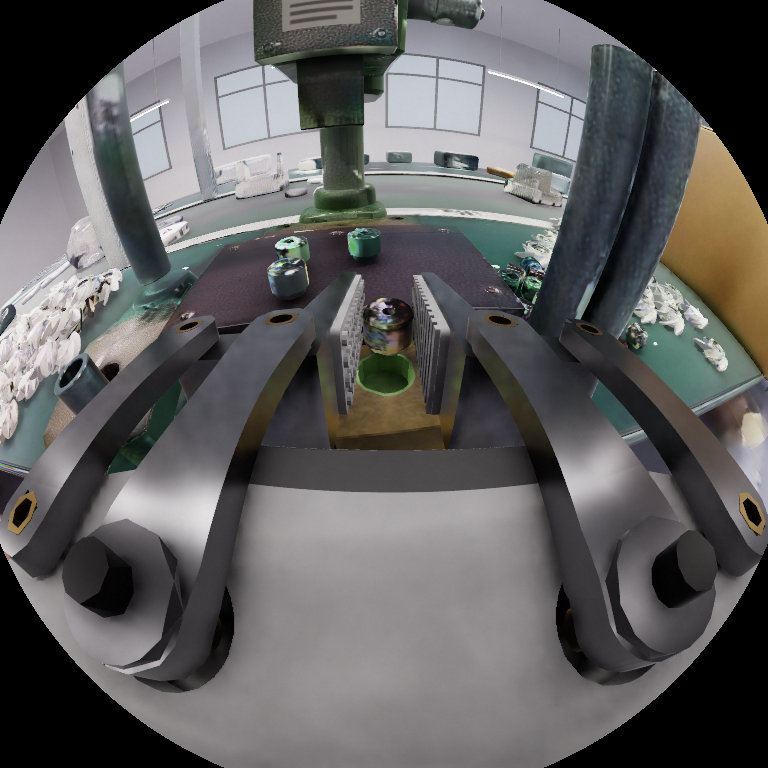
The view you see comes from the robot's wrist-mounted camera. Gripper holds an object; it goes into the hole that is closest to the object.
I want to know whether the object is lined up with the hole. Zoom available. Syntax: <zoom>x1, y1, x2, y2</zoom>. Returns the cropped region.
<zoom>340, 290, 480, 430</zoom>
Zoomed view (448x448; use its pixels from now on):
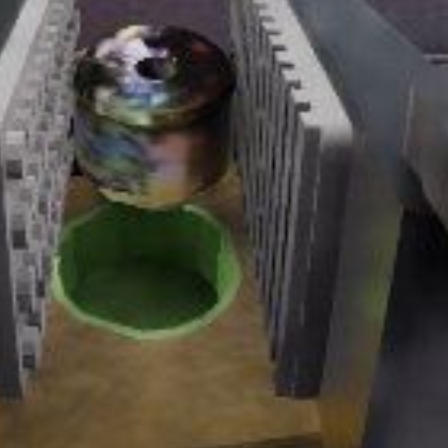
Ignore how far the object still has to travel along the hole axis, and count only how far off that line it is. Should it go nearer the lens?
Yes
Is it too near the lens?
No
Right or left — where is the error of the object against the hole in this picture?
Right
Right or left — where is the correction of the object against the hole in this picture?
Left
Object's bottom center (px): [153, 176]
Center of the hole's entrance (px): [145, 262]
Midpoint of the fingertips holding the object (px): [155, 44]
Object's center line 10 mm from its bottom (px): [154, 113]
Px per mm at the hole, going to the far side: 6.2
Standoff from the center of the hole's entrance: 4.2 mm
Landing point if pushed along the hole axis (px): [153, 200]
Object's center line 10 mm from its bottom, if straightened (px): [154, 112]
